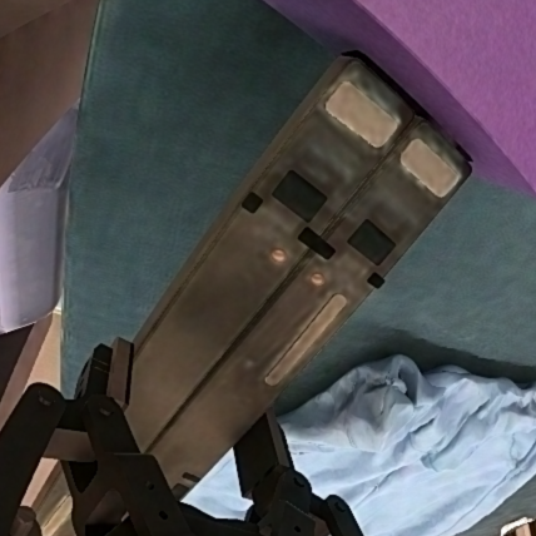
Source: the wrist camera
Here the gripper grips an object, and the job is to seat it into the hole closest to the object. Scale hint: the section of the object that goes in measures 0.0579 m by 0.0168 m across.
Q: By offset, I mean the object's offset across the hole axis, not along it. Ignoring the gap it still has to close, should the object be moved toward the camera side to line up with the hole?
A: No
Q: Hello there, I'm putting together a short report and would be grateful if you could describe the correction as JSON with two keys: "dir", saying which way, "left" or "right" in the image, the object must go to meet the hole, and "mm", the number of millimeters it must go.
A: {"dir": "left", "mm": 1.0}
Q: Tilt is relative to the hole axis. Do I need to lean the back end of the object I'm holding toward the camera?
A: Yes.
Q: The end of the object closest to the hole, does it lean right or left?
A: It leans right.
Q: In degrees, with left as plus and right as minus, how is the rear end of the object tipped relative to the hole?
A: +3°
